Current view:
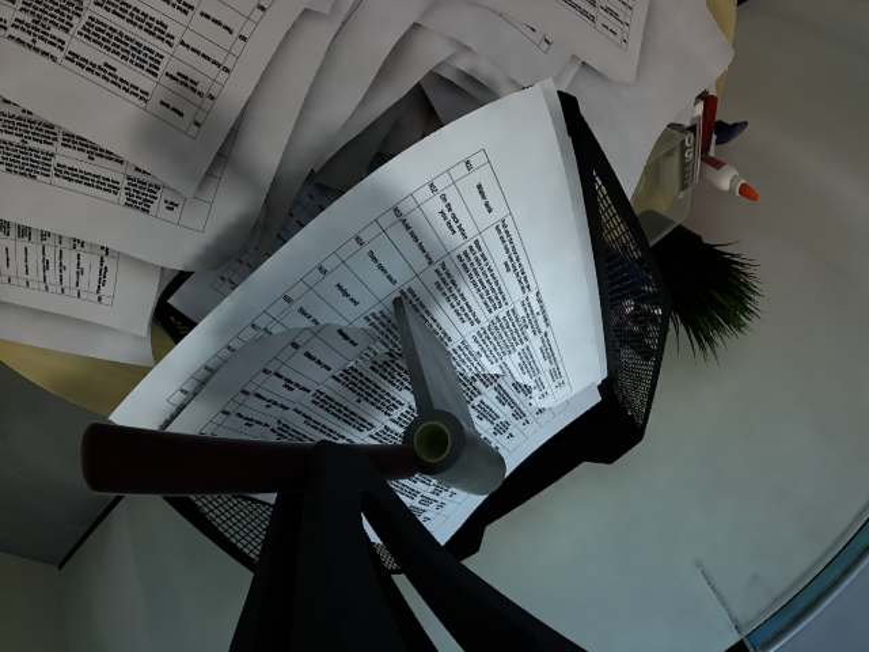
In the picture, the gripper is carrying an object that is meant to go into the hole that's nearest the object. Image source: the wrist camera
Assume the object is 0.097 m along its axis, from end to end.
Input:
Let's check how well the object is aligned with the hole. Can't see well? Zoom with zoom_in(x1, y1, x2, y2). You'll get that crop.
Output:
zoom_in(320, 370, 460, 510)
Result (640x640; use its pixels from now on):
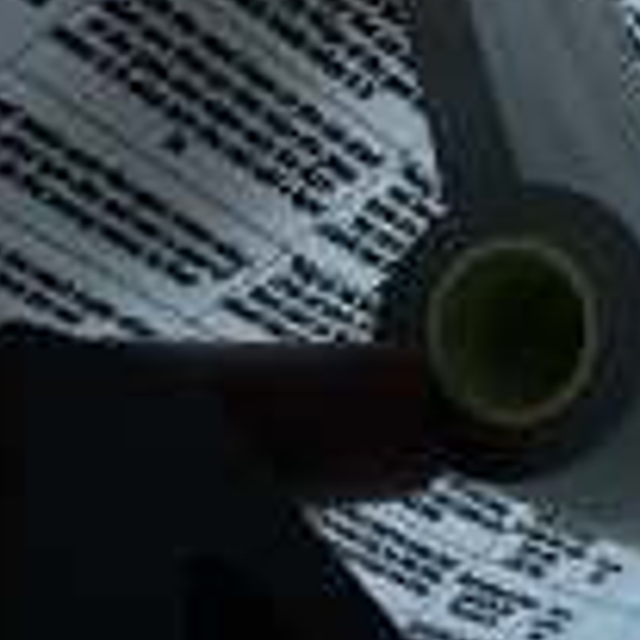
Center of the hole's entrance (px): (511, 329)
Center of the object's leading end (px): (395, 419)
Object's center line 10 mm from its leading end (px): (317, 425)
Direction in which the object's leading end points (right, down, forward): [0.46, 0.24, 0.85]
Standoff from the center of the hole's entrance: 1.1 mm
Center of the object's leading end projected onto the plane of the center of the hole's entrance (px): (402, 422)
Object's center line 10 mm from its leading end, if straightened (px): (327, 388)
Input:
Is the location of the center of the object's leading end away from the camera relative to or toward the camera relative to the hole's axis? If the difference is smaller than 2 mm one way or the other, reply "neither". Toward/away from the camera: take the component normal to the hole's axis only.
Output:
Away
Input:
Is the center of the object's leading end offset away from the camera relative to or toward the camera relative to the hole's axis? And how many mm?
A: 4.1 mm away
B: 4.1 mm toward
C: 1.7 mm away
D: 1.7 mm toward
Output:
A
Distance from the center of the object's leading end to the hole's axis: 10.4 mm
